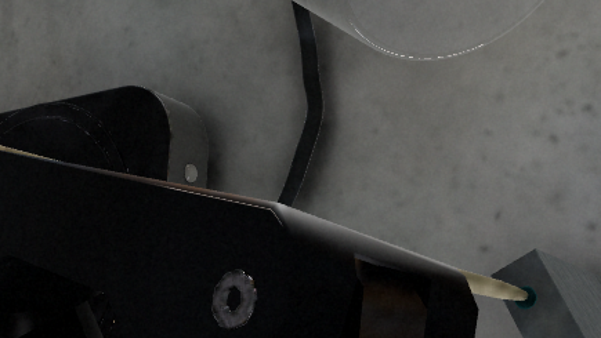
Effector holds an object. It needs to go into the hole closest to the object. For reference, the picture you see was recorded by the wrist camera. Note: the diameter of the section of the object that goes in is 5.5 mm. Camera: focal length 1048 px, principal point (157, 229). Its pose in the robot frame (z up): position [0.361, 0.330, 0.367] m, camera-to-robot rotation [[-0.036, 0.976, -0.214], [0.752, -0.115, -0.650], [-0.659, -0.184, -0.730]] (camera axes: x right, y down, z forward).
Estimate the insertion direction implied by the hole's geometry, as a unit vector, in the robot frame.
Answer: [0.00, 0.00, -1.00]
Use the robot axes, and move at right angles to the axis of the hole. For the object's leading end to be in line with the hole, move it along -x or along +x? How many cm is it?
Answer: +x, 0.04 cm
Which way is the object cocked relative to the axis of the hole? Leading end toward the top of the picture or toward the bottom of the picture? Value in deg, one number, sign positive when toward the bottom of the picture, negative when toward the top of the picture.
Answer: -2
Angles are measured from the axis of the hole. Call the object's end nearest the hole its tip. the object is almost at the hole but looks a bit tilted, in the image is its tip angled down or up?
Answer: its tip is angled up.
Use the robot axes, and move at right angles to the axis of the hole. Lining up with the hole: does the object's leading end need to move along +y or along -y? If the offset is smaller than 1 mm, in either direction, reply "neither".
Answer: neither
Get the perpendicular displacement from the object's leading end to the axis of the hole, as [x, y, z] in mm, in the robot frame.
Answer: [0.4, -0.3, 0.0]
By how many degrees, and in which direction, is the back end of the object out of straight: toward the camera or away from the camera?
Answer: 5°, away from the camera
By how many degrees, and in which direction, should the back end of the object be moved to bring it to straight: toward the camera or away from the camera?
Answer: 5°, toward the camera
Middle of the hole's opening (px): (525, 297)
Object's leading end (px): (525, 296)
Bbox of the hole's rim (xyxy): [514, 287, 535, 308]
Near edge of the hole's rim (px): (535, 301)
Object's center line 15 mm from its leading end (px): (499, 289)
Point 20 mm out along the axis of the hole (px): (497, 288)
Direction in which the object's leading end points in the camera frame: [0.73, 0.16, 0.67]
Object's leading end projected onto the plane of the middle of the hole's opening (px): (526, 296)
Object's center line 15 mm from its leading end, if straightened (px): (504, 288)
